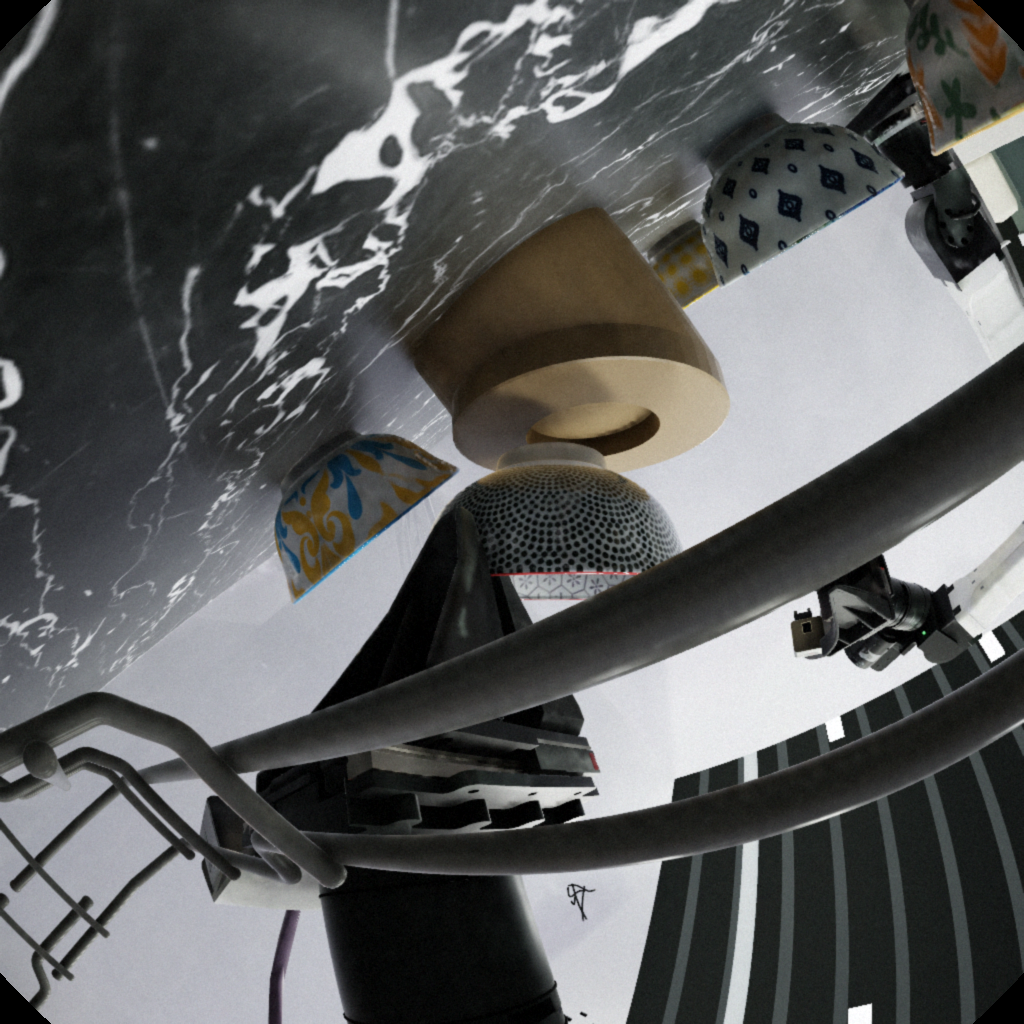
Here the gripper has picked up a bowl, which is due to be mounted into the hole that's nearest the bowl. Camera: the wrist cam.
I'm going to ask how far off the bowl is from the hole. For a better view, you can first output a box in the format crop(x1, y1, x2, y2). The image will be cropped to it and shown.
crop(380, 270, 740, 630)
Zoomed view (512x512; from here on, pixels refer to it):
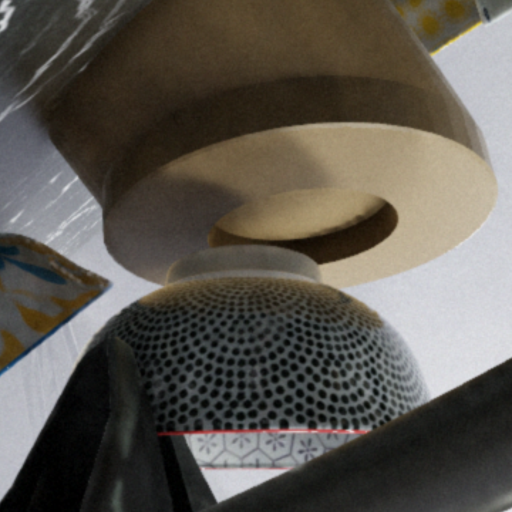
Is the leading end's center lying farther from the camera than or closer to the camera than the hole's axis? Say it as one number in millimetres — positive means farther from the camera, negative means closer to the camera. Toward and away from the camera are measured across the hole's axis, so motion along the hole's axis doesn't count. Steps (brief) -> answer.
Leading end at (244, 273), hole at (303, 233)
Gap along the axis ≈ 13.9 mm
Pushed straight in, it lands at (239, 233)
Its miss has a component of 7.7 px closer to the camera
Scale that way ≈ 1.22 px/mm
Offset = 7.7 / 1.22 = 6.3 mm
Answer: -6.3
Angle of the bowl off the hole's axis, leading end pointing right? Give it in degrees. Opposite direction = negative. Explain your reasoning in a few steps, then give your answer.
Leading end at (244, 273)
50 mm back along its center line: (246, 430)
If it were straight, that would be at (259, 430)
The difference has a component of 12.8 px left
At about 3.34 px/mm, that's 12.8 / 3.34 = 3.8 mm
Its tail end leans asin(3.8 / 50) = 4° that way, so its leading end points right
Answer: 4
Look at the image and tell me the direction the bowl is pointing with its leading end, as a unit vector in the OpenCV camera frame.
[0.01, -0.97, 0.25]
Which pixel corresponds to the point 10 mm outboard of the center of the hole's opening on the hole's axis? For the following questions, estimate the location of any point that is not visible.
(307, 261)
